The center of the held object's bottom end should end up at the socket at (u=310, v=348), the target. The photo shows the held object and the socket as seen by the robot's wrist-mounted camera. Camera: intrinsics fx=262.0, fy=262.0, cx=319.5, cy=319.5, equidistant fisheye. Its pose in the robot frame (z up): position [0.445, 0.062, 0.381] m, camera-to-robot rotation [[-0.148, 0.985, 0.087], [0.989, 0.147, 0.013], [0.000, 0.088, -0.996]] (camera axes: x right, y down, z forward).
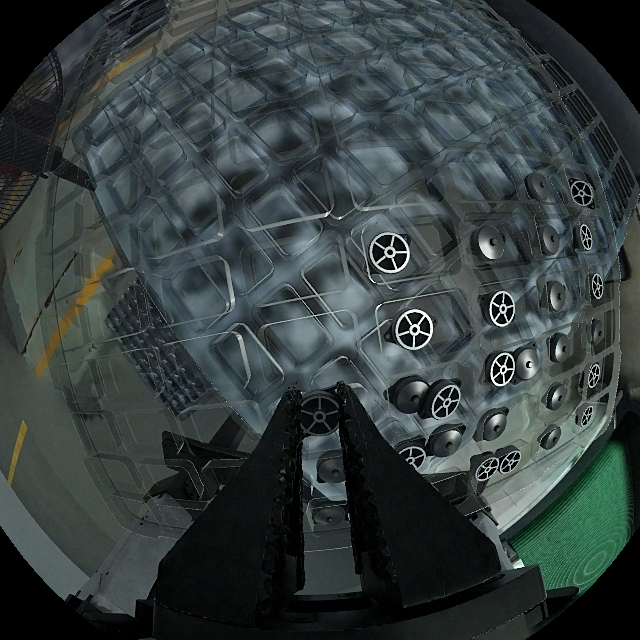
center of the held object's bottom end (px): (319, 410)
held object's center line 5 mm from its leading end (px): (319, 415)
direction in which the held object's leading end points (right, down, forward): [0.00, -0.02, 1.00]
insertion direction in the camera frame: [0.00, -0.09, 1.00]

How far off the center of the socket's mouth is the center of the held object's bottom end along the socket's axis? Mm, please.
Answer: Can't tell exactly when looking along the axis: about 0 to 8 mm. A look from the side would settle it.
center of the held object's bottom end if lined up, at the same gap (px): (310, 351)
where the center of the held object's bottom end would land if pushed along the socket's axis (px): (319, 406)
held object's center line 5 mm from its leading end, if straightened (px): (319, 415)

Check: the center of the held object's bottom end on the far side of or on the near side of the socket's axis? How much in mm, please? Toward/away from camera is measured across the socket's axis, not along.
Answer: far side, 24.8 mm

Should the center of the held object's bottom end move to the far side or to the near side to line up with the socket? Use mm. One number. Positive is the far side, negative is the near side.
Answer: -24.8

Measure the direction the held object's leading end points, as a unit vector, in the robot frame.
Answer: [0.06, 0.01, -1.00]

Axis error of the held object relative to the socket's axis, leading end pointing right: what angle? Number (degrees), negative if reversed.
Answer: 0

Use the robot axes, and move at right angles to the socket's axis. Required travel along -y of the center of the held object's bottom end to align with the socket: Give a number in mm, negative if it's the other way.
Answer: 7.4

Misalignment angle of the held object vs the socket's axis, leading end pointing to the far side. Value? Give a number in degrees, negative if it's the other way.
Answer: 4

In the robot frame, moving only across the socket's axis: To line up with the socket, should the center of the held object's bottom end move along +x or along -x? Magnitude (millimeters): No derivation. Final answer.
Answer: -x, 24.3 mm

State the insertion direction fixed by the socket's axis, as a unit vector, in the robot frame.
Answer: [0.00, 0.00, -1.00]
